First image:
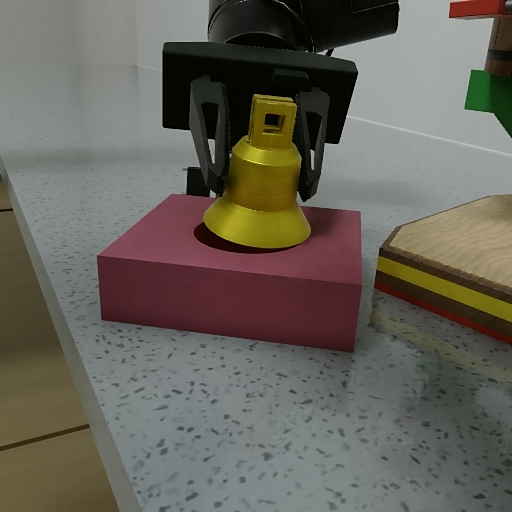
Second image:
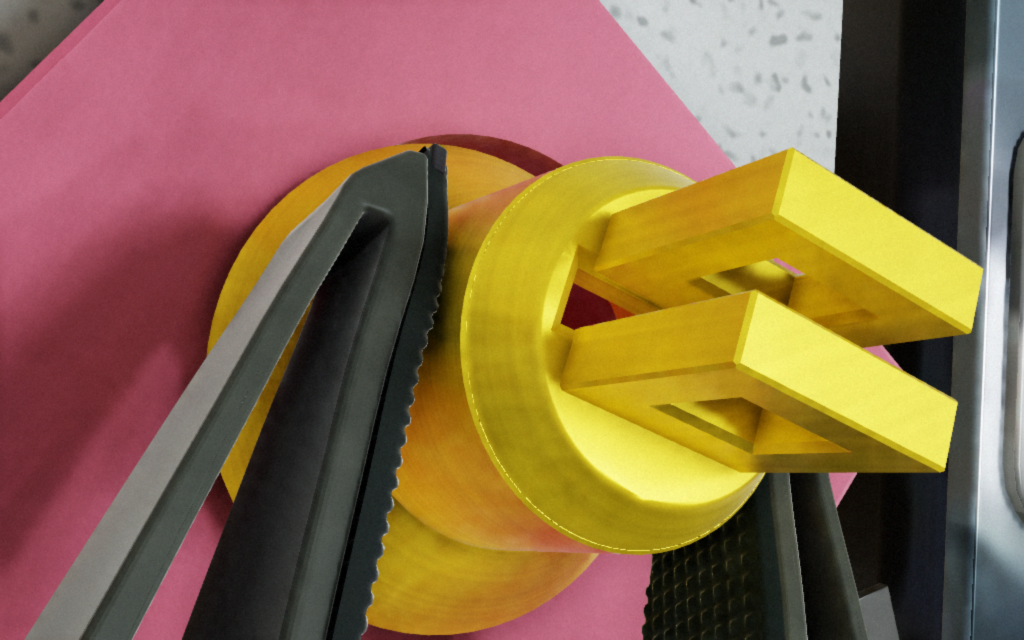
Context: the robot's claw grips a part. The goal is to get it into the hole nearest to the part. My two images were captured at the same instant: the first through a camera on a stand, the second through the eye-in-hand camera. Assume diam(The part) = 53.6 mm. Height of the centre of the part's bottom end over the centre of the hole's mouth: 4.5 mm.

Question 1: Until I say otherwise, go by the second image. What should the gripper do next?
Tilt the part's tail end 8 degrees down in the image, pivoting on its leading end. Shift the part 1.8 mm up in the image and 5.0 mm away from the camera. Then push it straight in.
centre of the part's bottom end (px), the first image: (257, 222)
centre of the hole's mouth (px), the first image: (248, 233)
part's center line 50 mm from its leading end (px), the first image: (271, 123)
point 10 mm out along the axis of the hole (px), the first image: (249, 213)
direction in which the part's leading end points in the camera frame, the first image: [-0.13, 0.87, 0.48]
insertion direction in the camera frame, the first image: [-0.04, 0.92, 0.38]
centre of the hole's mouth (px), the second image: (474, 370)
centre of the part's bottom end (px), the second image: (451, 382)
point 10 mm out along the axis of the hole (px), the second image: (517, 375)
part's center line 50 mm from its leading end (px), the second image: (757, 331)
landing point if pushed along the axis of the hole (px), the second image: (433, 380)
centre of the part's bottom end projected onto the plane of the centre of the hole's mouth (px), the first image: (256, 230)
